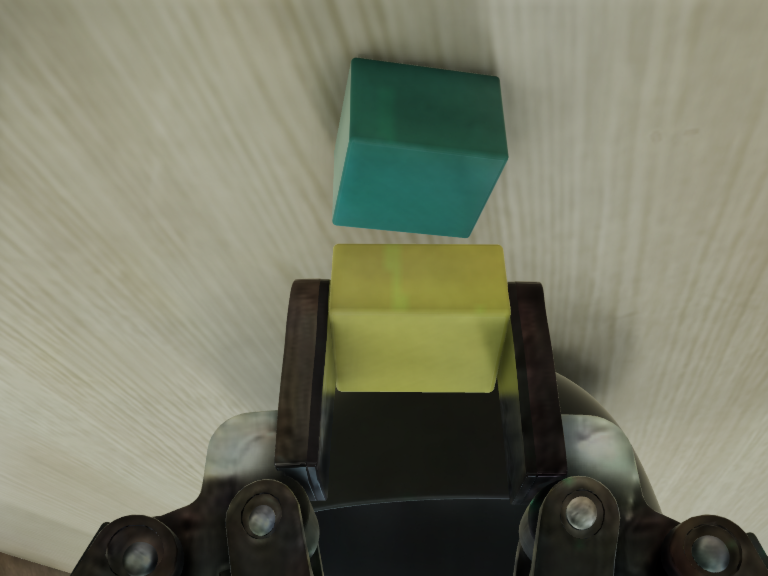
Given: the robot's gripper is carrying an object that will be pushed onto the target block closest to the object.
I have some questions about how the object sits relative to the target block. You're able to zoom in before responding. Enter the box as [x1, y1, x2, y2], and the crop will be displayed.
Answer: [270, 70, 640, 440]
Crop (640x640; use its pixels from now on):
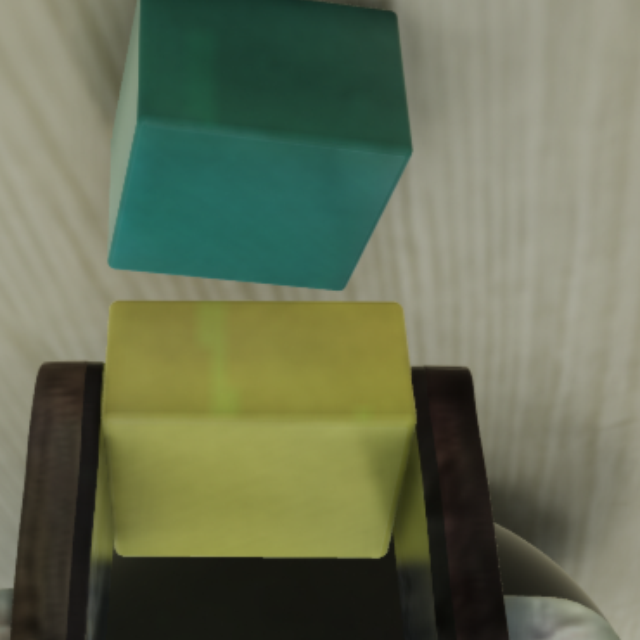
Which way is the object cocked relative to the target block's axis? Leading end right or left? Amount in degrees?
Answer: 0°
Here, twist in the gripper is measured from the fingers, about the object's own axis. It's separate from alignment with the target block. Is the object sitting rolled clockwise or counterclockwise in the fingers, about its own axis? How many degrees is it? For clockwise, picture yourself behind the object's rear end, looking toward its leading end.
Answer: clockwise, 1°
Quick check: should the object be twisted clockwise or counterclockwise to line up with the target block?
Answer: clockwise
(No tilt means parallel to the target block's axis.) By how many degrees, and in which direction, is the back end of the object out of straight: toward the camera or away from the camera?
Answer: 8°, toward the camera
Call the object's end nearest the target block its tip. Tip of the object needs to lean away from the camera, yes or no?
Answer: No
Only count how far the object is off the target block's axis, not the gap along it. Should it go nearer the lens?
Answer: No
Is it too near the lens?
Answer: Yes
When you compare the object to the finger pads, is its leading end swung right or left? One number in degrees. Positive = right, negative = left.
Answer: 0
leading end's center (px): (252,375)
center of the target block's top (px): (251,216)
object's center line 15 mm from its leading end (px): (254,481)
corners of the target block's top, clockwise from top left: (137,119), (417,152), (345,295), (105,272)
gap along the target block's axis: 26.3 mm
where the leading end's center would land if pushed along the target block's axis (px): (246,197)
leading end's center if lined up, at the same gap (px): (257,391)
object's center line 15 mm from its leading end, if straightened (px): (255,490)
